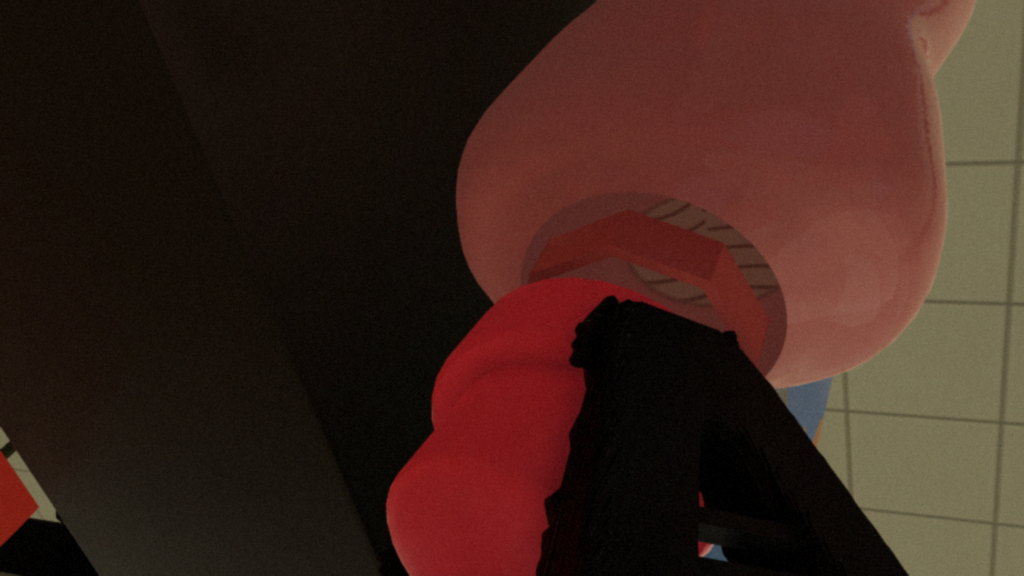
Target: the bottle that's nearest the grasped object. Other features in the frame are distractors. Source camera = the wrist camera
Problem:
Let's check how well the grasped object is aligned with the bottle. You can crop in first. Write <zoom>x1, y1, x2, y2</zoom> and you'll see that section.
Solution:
<zoom>300, 46, 830, 576</zoom>
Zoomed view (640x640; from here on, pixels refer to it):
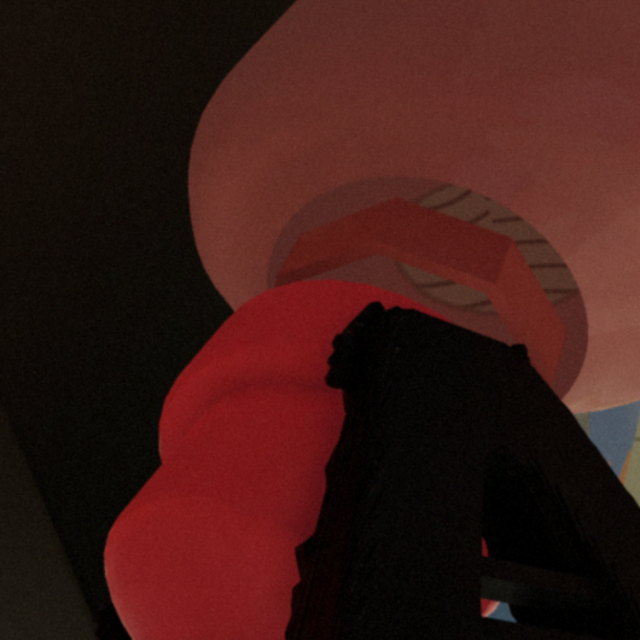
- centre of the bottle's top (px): (397, 368)
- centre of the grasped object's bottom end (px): (365, 439)
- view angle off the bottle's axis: 42.8°
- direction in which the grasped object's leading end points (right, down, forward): [0.45, -0.50, 0.74]
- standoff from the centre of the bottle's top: 6.4 mm
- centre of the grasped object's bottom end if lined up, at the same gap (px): (379, 410)
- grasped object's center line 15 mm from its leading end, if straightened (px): (318, 551)
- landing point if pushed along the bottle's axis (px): (383, 397)
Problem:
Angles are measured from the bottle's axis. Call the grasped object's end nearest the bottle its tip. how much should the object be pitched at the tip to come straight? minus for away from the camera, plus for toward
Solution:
+2.5°
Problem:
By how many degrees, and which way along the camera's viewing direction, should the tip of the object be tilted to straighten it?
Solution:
2.5° toward the camera
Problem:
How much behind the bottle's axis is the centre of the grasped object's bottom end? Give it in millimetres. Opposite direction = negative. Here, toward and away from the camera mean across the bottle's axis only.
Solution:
4.6
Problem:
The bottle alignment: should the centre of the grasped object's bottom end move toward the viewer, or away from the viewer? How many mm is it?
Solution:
4.6 mm toward
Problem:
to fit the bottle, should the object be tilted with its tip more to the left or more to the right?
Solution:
left
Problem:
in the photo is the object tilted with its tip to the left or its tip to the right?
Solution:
right
